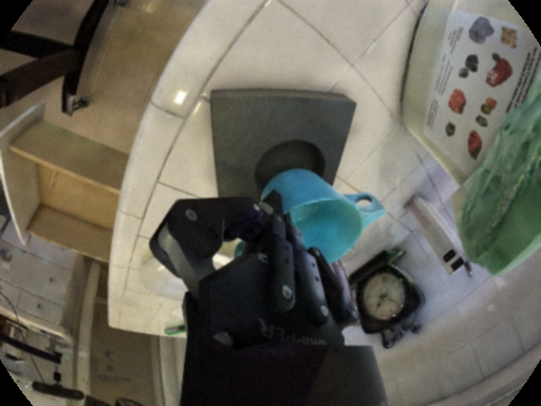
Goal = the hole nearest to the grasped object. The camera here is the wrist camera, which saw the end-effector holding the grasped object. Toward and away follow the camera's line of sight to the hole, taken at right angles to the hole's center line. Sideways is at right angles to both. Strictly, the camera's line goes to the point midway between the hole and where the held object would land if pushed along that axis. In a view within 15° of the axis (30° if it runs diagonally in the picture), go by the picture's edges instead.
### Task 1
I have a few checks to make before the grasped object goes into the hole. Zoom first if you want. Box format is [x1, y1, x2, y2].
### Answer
[180, 100, 360, 280]
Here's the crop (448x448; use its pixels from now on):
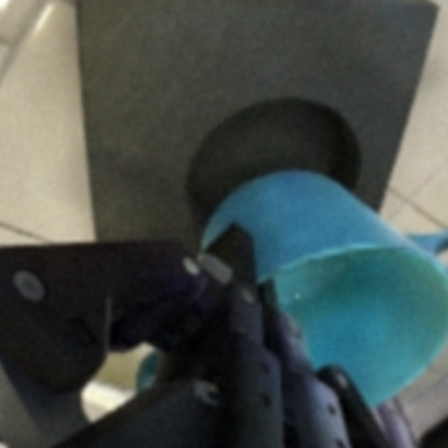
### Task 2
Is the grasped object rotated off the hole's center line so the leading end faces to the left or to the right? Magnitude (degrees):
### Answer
0°
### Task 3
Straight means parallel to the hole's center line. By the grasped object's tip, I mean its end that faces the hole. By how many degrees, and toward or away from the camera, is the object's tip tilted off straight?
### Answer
3 degrees, away from the camera.
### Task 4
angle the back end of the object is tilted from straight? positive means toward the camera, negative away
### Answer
+3°
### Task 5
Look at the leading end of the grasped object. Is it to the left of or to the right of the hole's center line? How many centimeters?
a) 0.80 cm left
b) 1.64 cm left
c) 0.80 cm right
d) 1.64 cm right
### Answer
a
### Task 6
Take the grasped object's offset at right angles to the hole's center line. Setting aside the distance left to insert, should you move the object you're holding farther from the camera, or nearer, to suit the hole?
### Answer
Nearer
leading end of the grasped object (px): (280, 236)
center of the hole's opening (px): (276, 180)
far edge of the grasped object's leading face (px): (302, 284)
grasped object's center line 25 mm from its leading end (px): (296, 276)
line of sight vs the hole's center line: 41°
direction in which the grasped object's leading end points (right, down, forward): [-0.19, -0.65, 0.73]
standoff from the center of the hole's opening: 1.44 cm
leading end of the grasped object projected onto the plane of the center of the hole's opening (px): (271, 214)
